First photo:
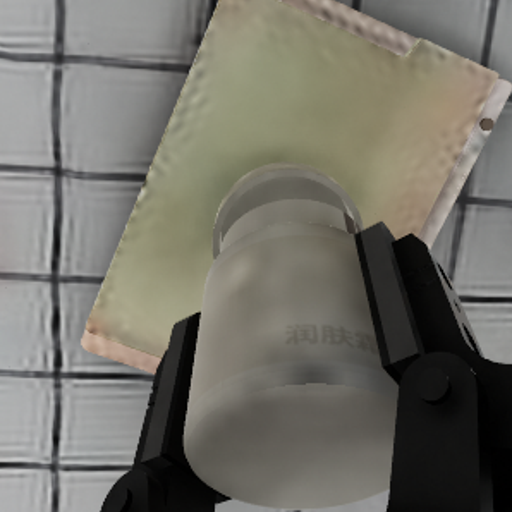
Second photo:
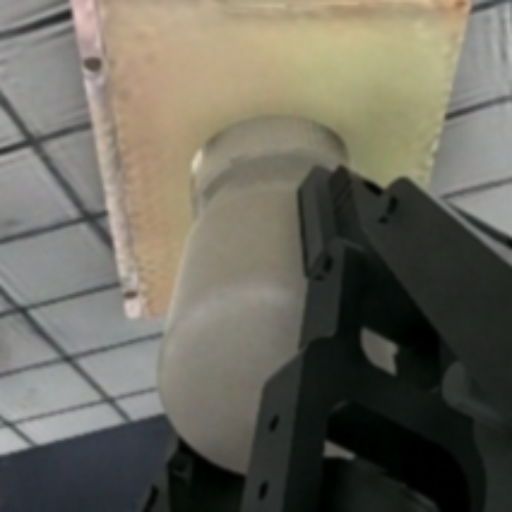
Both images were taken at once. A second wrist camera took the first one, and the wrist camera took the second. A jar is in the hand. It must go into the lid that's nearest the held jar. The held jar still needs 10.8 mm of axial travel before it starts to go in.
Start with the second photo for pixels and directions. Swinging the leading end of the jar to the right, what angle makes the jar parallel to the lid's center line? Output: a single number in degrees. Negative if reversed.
-4
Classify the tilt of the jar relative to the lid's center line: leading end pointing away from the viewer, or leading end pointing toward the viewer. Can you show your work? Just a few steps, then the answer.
If it were straight, the jar would be seen about 54° from end-on
It's seen about 32° from end-on
Its tail end leans 54 - 32 = 22° toward the viewer, so its leading end points away from the viewer
Answer: away
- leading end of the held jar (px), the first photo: [294, 257]
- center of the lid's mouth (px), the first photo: [289, 244]
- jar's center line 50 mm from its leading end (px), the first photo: [305, 437]
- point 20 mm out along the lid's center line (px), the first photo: [296, 270]
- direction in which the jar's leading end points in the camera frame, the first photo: [-0.02, -0.54, 0.84]
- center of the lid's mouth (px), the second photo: [275, 206]
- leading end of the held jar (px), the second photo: [278, 238]
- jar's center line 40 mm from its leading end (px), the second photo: [276, 341]
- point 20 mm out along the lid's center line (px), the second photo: [283, 268]
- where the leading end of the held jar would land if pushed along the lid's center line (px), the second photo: [274, 206]
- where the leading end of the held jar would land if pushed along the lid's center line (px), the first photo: [290, 244]
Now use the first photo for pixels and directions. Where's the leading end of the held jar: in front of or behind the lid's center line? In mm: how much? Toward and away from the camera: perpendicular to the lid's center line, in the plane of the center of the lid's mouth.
behind, 0.2 mm
